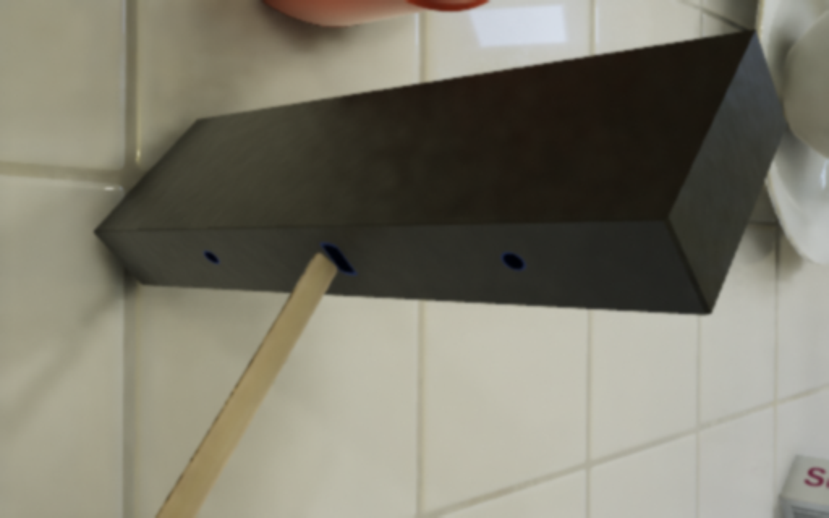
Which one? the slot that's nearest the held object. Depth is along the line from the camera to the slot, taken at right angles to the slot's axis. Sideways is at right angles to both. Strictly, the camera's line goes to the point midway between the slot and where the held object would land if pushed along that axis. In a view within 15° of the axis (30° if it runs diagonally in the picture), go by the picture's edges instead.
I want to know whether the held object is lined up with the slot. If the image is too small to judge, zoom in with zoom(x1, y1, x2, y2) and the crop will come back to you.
zoom(190, 200, 400, 410)
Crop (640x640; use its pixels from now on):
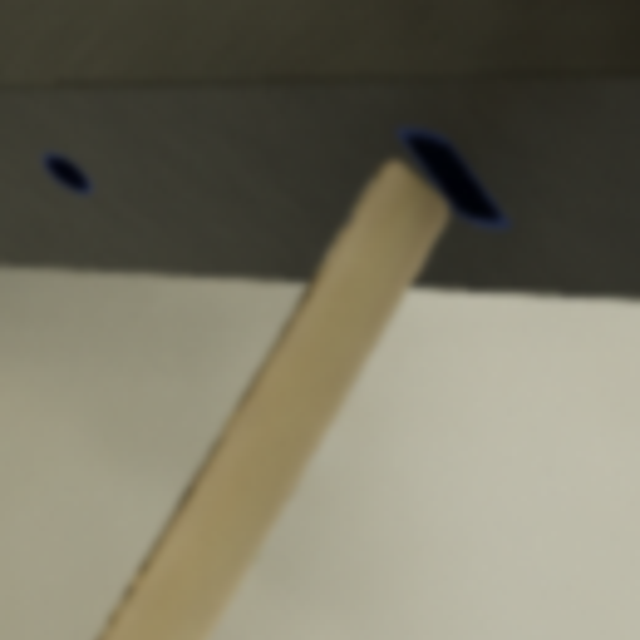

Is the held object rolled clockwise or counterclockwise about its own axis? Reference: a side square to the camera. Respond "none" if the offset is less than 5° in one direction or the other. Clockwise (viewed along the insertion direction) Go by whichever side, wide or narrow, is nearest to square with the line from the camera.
Clockwise

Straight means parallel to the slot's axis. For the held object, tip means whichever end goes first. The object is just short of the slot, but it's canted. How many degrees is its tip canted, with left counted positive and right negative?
+3°

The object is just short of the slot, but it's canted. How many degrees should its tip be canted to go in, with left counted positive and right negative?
-3°

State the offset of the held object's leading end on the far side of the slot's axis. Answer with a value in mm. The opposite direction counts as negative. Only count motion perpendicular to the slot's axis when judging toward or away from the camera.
-1.5

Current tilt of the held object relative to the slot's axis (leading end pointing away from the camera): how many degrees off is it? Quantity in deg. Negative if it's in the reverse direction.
5

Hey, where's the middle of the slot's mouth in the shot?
(453, 178)

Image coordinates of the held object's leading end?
(418, 184)

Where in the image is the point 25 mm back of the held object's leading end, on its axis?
(219, 504)

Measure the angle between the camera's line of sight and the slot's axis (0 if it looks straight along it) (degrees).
62°

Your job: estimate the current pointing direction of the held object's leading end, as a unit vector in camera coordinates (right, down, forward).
[0.39, -0.71, 0.58]

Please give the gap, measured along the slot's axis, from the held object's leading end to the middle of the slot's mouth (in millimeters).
2.6 mm

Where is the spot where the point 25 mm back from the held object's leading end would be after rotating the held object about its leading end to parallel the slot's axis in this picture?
(190, 503)

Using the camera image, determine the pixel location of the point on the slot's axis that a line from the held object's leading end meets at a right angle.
(432, 209)

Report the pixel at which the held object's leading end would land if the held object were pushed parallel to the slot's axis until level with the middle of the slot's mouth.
(439, 154)
